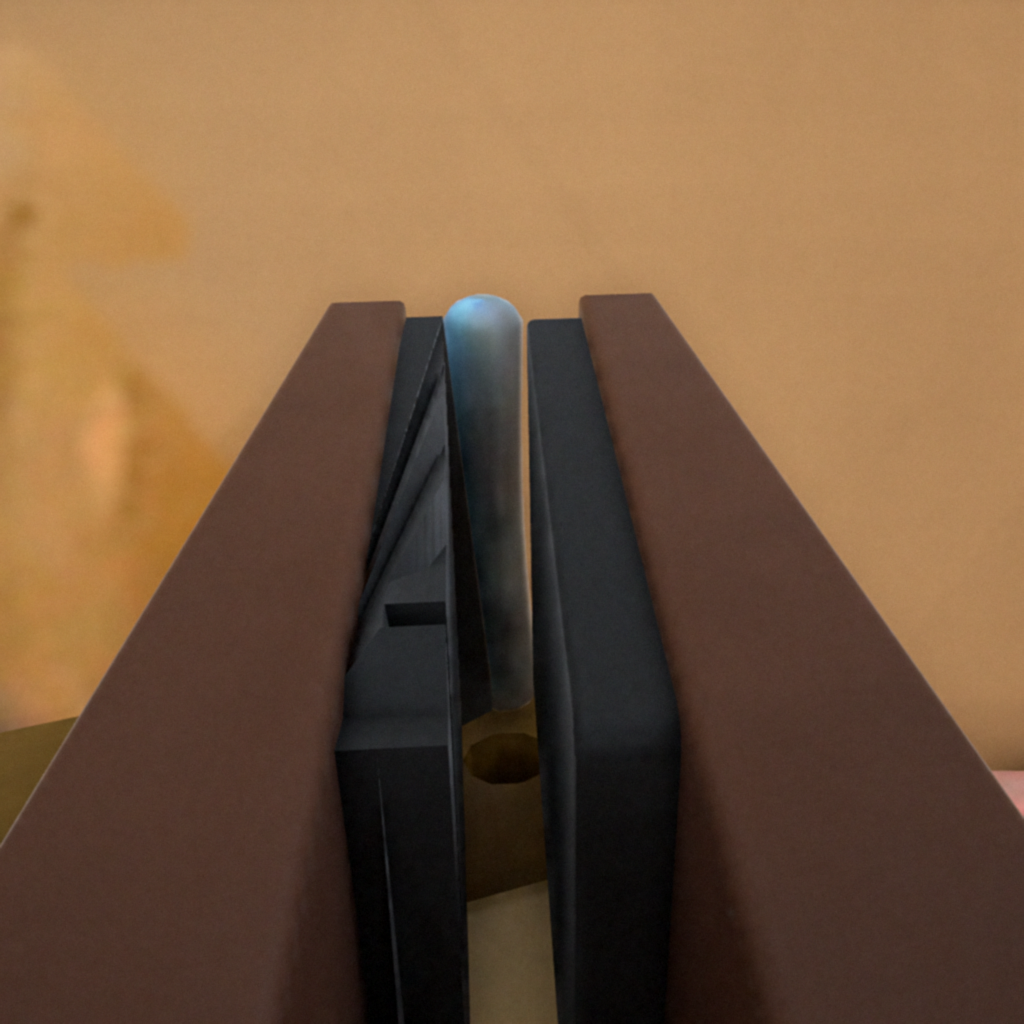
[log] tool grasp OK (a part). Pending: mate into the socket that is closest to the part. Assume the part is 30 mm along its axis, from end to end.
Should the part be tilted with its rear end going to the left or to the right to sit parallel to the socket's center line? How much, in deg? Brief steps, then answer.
Leading end at x=507, y=700
30 mm back along its center line: x=481, y=302
If it were straight, that would be at x=491, y=290
The difference has a component of 10.2 px to the left
At about 16.77 px/mm, that's 10.2 / 16.77 = 0.6 mm
Its rear end leans asin(0.6 / 30) = 1° that way, so its leading end points to the right
Answer: Right, 1 deg
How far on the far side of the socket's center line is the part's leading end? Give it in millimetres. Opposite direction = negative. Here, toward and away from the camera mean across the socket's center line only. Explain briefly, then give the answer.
Leading end at x=507, y=700, socket at x=507, y=757
Gap along the axis ≈ 1.1 mm
Pushed straight in, it lands at x=507, y=713
Its miss has a component of 44.5 px further from the camera
Scale that way ≈ 8.68 px/mm
Offset = 44.5 / 8.68 = 5.1 mm
Answer: +5.1
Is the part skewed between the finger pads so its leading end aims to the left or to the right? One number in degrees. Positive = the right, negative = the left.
+1
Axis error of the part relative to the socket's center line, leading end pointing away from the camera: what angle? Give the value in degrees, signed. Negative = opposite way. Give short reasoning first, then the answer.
Leading end at x=507, y=700
30 mm back along its center line: x=481, y=302
If it were straight, that would be at x=491, y=290
The difference has a component of 9.9 px nearer to the camera
At about 4.33 px/mm, that's 9.9 / 4.33 = 2.3 mm
Its rear end leans asin(2.3 / 30) = 4° that way, so its leading end points further from the camera
Answer: +4
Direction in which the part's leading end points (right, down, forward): [0.05, 0.86, 0.50]
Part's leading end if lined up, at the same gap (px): x=507, y=745
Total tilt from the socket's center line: 5 deg
